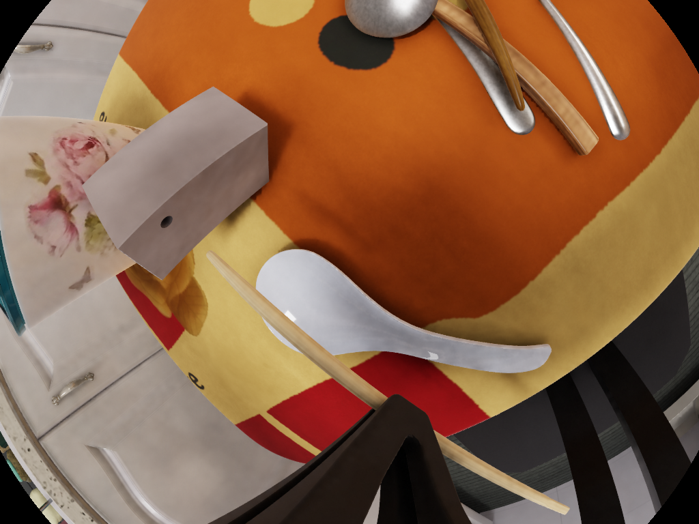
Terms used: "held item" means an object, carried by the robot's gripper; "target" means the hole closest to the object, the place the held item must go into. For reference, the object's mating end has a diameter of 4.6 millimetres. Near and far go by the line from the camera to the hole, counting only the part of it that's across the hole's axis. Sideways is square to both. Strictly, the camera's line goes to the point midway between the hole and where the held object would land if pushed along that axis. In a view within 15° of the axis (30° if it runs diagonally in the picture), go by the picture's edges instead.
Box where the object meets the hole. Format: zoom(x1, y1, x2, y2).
zoom(130, 150, 270, 290)
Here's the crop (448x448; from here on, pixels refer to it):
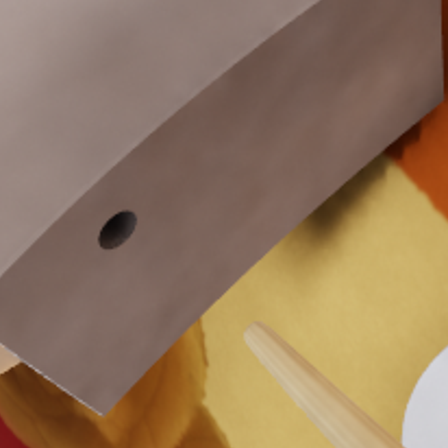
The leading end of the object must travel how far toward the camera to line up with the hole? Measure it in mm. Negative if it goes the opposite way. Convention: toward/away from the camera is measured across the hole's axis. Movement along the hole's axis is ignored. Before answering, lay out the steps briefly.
Leading end at [251, 328], hole at [117, 230]
Gap along the axis ≈ 21.7 mm
Pushed straight in, it lands at [132, 196]
Its miss has a component of 14.0 px toward the camera
Scale that way ≈ 5.3 px/mm
Offset = 14.0 / 5.3 = 2.6 mm
Answer: -2.6
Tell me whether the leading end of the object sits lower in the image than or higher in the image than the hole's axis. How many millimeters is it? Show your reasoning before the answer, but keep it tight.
Leading end at [251, 328], hole at [117, 230]
Gap along the axis ≈ 21.7 mm
Pushed straight in, it lands at [132, 196]
Its miss has a component of 33.2 px up in the image
Scale that way ≈ 9.21 px/mm
Offset = 33.2 / 9.21 = 3.6 mm
Answer: higher, 3.6 mm
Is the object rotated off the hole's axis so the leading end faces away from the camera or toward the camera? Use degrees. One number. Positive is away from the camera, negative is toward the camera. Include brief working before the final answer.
Leading end at [251, 328]
10 mm back along its center line: [318, 397]
If it were straight, that would be at [318, 397]
The difference has a component of 0.1 px toward the camera
At about 3.49 px/mm, that's 0.1 / 3.49 = 0.0 mm
Its tail end leans asin(0.0 / 10) = 0° that way
Answer: 0
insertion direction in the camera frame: [-0.76, -0.65, 0.04]
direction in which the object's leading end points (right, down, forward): [-0.76, -0.65, 0.04]
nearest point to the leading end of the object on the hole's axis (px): [233, 363]
